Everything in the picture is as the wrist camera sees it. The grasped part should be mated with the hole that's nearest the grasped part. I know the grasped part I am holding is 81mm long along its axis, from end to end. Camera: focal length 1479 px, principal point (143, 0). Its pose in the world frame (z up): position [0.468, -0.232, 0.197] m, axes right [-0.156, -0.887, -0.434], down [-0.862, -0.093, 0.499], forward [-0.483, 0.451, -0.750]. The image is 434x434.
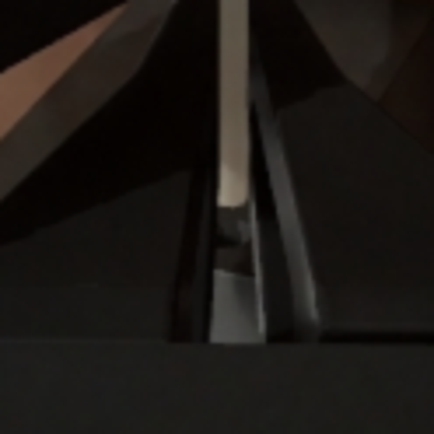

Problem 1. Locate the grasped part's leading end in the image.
(229, 198)

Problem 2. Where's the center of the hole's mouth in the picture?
(227, 233)

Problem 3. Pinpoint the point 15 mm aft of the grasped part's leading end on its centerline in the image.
(230, 104)

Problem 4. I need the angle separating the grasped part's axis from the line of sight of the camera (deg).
50

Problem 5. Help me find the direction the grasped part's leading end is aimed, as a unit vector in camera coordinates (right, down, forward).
[0.02, 0.85, 0.53]

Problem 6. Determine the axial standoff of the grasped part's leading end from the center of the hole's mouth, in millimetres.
2.5

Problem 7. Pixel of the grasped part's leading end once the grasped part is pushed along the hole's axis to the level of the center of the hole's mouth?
(231, 213)

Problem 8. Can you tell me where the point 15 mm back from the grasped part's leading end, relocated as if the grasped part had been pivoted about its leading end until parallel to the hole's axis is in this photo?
(213, 102)

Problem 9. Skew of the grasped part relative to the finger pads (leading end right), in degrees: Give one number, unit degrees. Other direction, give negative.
0

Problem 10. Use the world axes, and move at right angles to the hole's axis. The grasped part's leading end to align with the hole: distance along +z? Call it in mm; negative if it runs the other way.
4.0

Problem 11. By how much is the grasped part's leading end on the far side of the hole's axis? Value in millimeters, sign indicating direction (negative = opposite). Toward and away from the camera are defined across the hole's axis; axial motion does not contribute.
4.0

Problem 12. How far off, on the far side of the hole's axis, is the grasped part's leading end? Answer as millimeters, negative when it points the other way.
4.0

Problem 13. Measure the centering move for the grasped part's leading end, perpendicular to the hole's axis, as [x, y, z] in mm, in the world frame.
[0.0, -1.1, 4.0]

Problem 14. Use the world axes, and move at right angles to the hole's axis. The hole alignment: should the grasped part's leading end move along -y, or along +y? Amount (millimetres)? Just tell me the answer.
1.1 mm -y

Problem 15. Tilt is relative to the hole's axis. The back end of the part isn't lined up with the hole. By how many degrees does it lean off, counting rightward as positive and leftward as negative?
+8°

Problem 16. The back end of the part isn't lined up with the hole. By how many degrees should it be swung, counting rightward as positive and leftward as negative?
-8°

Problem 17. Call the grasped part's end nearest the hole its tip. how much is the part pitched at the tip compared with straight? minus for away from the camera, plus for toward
-3°

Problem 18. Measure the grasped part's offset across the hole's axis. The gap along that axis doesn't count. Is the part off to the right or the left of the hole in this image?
The right

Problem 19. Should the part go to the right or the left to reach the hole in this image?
The left

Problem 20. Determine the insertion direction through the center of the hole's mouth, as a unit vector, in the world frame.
[-1.00, 0.00, 0.00]
